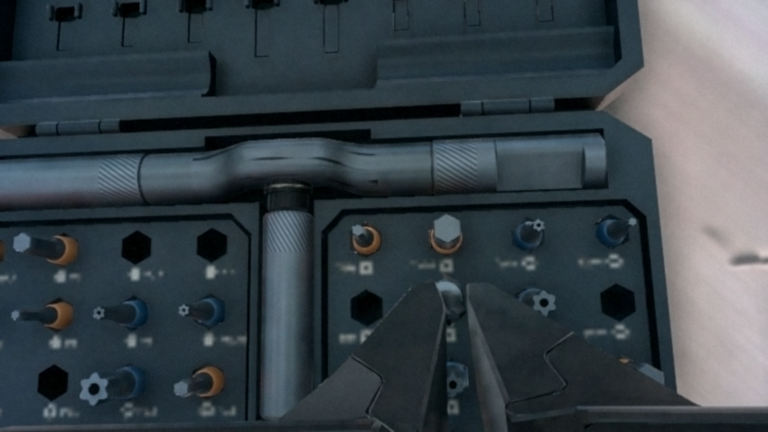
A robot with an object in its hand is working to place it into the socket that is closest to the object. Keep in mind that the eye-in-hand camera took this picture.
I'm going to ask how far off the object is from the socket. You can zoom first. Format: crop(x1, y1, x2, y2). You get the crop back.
crop(390, 250, 520, 380)
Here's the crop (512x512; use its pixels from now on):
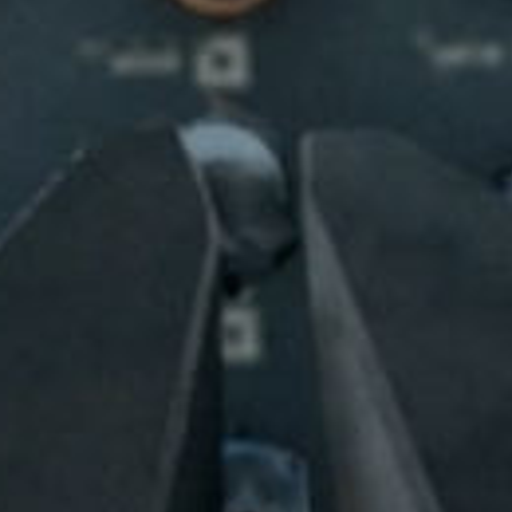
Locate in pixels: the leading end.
(202, 158)
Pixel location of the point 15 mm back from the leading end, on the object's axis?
(226, 212)
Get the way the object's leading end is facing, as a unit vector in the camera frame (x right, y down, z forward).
[0.02, -0.04, 1.00]
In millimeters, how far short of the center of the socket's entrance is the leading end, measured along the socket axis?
Can't tell exactly from nearly end-on: probably 9 to 23 mm. A side view would settle it.
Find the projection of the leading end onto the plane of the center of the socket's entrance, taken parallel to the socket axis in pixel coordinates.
(201, 171)
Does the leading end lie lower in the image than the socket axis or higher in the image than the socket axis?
Higher
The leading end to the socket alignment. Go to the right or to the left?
Right
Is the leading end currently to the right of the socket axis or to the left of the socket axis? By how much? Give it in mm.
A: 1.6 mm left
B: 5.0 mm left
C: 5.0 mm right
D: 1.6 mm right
A
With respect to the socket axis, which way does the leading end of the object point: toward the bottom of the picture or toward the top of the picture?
Up
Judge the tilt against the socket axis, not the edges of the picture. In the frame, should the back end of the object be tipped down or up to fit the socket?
up
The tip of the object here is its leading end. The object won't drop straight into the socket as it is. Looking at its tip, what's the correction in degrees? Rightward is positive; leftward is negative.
+3°
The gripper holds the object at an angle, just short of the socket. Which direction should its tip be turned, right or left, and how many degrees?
Right, 3 degrees
